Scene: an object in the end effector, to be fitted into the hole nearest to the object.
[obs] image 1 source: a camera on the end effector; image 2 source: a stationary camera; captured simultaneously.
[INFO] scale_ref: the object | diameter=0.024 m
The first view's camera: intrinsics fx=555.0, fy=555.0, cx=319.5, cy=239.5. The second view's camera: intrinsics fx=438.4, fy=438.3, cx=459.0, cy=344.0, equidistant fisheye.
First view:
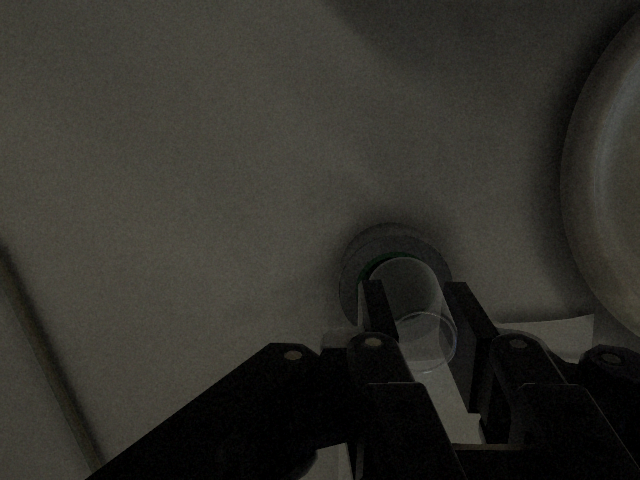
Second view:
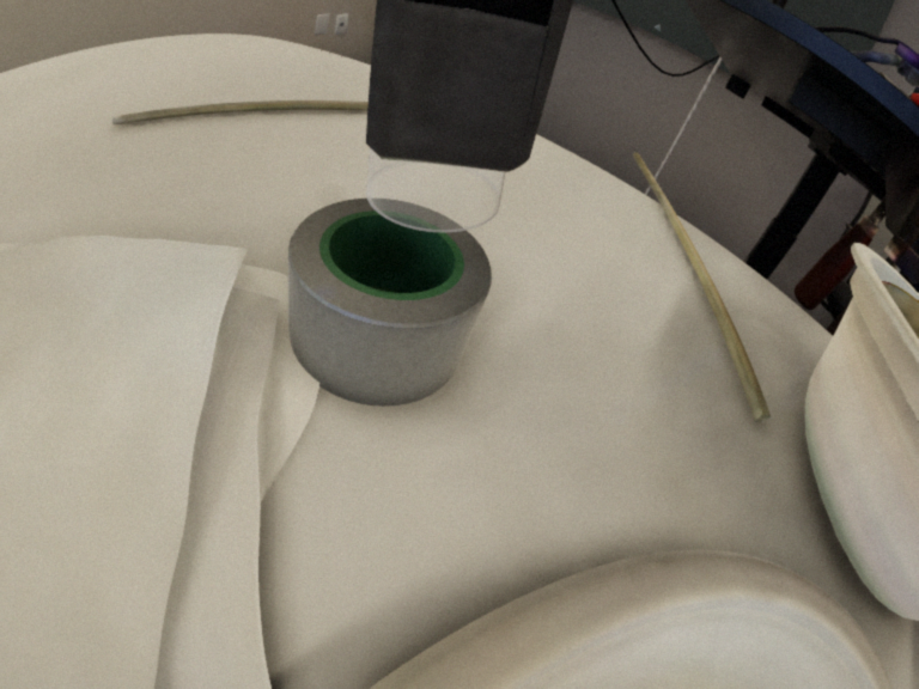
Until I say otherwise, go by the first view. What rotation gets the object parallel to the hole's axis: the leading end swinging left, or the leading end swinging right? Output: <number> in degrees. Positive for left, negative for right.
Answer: -0.9
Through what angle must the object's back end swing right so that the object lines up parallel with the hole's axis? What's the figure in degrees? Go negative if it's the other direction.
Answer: -0.9
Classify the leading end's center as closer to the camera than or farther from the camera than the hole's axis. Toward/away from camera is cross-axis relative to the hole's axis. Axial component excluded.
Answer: Closer
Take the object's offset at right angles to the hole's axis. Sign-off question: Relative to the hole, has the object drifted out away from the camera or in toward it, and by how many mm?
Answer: In toward the camera, 4.4 mm
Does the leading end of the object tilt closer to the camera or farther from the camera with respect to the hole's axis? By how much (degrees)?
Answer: 8.0° closer
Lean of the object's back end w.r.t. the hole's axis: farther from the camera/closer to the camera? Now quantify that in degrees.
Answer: 8.0° farther
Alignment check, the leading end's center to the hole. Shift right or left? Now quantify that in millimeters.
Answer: 2.1 mm left
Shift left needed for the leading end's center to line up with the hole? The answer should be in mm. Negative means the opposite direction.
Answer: 2.1
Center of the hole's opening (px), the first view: (395, 290)
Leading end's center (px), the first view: (402, 290)
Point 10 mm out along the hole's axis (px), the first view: (398, 299)
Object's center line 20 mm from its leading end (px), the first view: (412, 318)
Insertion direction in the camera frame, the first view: [0.04, -0.22, 0.98]
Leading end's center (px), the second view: (433, 192)
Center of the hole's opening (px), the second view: (393, 249)
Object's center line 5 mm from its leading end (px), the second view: (436, 168)
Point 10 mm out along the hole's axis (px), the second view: (402, 207)
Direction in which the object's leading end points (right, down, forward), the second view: [-0.14, 0.62, 0.77]
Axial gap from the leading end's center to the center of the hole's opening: 14.4 mm
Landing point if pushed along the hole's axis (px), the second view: (417, 255)
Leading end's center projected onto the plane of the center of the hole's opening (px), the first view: (398, 278)
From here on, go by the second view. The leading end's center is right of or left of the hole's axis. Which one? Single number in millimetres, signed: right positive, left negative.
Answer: 4.9
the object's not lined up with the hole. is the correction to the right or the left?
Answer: to the left
